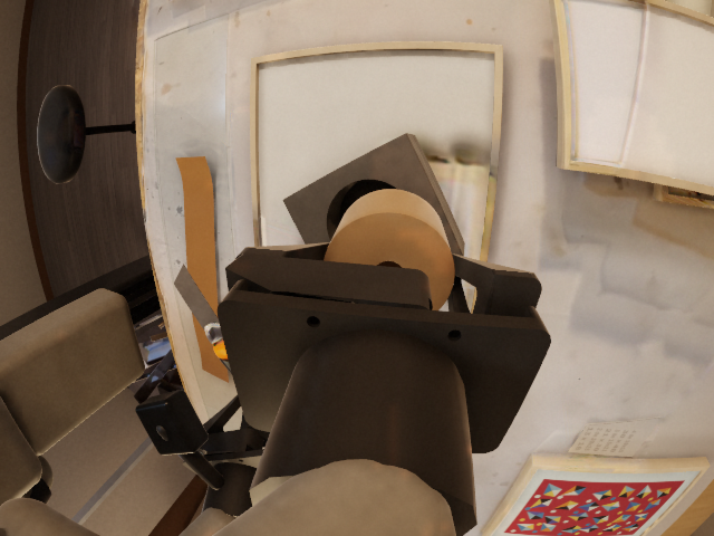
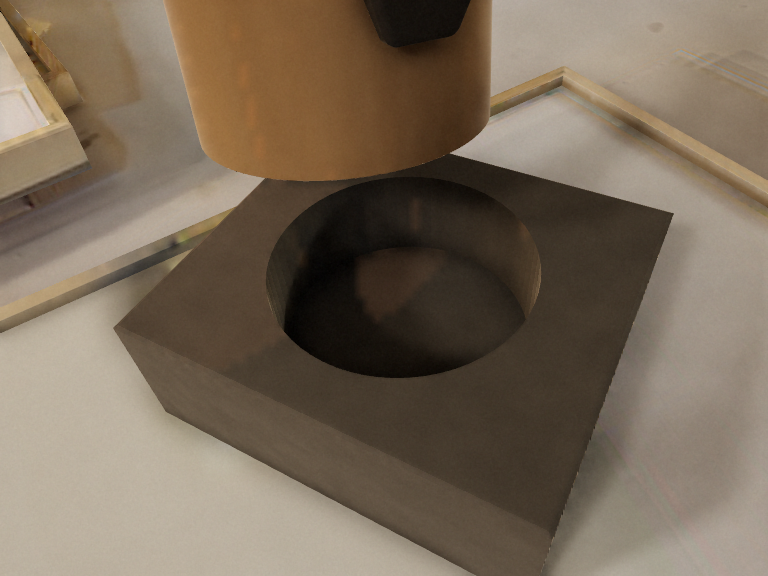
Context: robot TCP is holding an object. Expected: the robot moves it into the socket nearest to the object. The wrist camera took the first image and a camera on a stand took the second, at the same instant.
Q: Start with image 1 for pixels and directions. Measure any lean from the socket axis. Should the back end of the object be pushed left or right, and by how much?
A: Left, 11°
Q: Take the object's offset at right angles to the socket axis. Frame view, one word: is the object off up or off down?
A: down
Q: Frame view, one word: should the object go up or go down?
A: up
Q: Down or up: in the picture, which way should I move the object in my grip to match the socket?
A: up
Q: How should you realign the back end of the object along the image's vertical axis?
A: Tilt it up
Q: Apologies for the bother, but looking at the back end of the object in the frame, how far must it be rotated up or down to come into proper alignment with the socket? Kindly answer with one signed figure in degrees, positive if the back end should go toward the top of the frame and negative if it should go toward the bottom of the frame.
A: +6°
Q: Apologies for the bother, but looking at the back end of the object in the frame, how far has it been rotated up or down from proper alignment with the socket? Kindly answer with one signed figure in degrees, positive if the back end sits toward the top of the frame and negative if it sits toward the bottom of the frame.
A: -6°
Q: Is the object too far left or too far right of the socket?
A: right
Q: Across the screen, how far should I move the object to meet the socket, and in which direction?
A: 22.3 mm to the left
